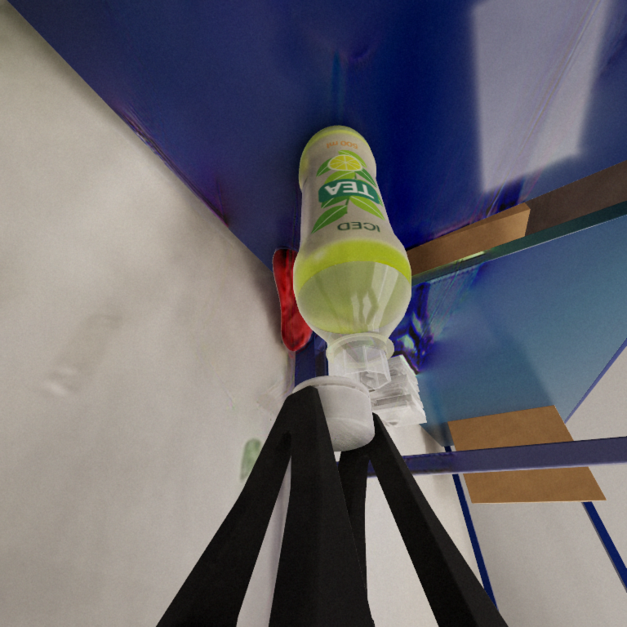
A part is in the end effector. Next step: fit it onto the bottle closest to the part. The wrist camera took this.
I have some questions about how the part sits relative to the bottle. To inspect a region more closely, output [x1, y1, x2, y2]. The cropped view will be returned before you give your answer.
[180, 270, 420, 510]
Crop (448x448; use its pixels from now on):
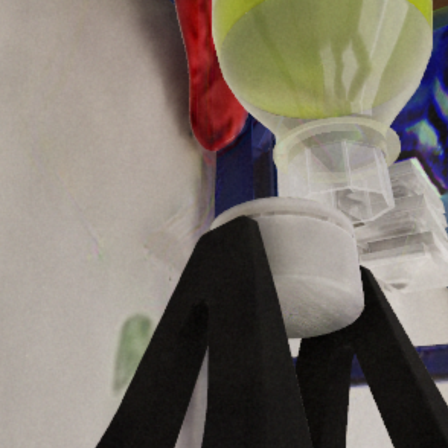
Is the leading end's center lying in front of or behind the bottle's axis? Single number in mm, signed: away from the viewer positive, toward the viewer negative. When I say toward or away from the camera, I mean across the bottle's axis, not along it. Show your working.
Leading end at [281, 236], bottle at [343, 207]
Gap along the axis ≈ 9.2 mm
Pushed straight on, it lands at [278, 195]
Its miss has a component of 16.4 px toward the viewer
Scale that way ≈ 1.7 px/mm
Offset = 16.4 / 1.7 = 9.6 mm
=> -9.6
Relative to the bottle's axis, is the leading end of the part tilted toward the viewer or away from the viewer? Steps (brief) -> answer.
If it were straight, the part would be seen about 71° from end-on
It's seen about 62° from end-on
Its tail end leans 71 - 62 = 9° toward the viewer, so its leading end points away from the viewer
=> Away
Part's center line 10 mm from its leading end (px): [283, 282]
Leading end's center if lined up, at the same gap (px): [348, 246]
